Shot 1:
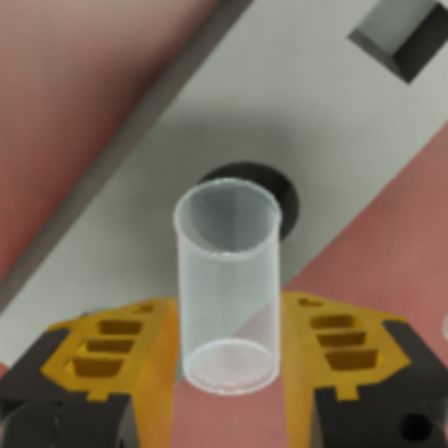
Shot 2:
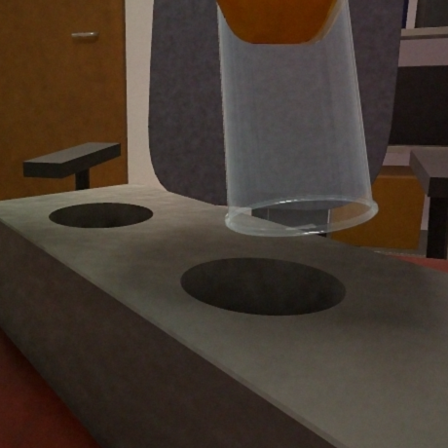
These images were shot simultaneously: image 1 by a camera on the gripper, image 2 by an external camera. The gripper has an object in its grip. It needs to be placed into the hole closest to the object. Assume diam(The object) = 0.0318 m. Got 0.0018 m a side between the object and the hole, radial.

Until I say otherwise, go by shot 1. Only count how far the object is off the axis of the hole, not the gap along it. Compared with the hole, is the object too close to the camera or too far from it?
Too close
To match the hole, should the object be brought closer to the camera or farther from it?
Farther
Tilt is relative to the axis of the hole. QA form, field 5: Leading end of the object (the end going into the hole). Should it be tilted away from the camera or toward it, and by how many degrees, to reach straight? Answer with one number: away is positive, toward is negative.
8°
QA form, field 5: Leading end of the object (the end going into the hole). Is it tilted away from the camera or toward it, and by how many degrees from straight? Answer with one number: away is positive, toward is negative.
-8°
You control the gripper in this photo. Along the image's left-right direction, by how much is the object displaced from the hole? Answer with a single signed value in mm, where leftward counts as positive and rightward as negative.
+5 mm
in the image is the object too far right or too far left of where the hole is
too far left
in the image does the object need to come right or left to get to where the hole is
right
